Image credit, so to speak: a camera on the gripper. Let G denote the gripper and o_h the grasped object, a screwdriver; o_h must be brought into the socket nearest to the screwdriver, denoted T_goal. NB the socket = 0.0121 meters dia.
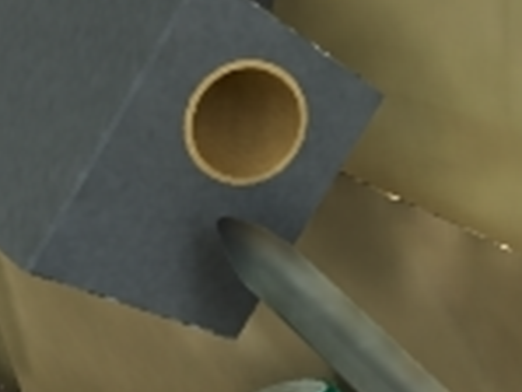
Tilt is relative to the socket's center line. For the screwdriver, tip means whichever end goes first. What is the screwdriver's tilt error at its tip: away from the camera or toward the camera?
The tip is off by 8.4° toward the camera.
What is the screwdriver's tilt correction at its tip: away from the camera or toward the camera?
The tip needs 8.4° away from the camera.
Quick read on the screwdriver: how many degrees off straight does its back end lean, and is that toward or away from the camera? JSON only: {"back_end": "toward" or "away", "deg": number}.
{"back_end": "away", "deg": 8.4}
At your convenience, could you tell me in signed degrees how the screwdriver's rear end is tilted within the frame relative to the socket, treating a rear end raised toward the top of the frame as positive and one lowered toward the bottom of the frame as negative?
-5.2°
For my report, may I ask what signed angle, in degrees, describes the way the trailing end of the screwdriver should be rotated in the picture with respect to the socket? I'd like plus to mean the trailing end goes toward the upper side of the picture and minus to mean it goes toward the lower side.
+5.2°
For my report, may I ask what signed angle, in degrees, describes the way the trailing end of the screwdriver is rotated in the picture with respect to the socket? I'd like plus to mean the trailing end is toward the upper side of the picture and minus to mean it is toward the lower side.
-5.2°
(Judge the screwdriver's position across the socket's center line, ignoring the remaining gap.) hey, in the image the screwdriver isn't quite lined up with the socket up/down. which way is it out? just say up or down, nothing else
down
